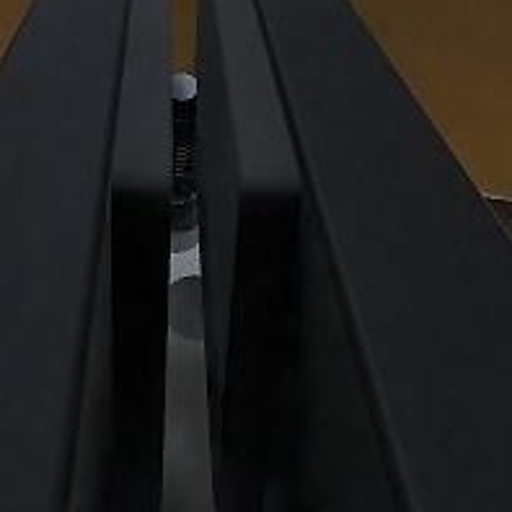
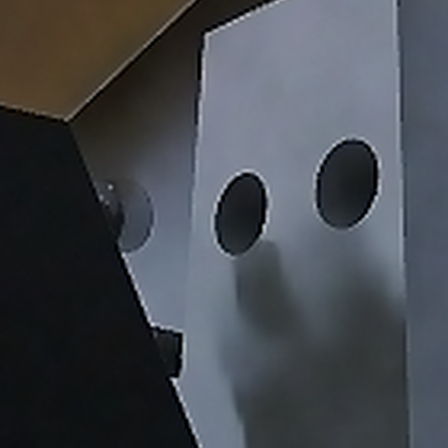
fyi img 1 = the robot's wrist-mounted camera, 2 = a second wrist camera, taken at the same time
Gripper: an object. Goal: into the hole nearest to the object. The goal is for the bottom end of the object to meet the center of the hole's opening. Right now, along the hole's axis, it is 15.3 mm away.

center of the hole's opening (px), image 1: (197, 306)
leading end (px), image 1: (175, 221)
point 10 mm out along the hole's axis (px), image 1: (199, 244)
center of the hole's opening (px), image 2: (240, 213)
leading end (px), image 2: (129, 215)
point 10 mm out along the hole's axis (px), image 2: (176, 194)
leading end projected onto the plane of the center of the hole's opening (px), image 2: (228, 243)
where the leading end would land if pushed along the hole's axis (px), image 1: (173, 318)
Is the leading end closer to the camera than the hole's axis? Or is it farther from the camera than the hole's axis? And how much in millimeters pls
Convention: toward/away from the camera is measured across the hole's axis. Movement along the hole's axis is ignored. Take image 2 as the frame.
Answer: 0.8 mm farther
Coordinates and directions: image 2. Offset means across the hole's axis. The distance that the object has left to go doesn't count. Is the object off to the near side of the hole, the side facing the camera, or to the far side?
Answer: far
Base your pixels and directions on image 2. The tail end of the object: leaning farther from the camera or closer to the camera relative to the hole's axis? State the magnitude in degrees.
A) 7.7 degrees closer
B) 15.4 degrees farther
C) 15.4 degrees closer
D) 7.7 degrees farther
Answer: C
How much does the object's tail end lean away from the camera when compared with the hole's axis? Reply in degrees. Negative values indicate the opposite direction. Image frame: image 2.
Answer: -15.4
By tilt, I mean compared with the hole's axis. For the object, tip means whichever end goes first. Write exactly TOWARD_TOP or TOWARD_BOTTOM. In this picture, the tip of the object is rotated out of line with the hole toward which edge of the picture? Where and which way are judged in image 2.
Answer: TOWARD_TOP
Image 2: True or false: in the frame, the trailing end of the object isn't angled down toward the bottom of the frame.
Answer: False
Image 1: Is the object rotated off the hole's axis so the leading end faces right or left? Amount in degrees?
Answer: 1.5 degrees left
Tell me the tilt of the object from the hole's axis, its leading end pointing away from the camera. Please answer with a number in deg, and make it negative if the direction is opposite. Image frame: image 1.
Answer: +19.6
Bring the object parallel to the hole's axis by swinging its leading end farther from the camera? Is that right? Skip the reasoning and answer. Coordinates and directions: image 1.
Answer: no
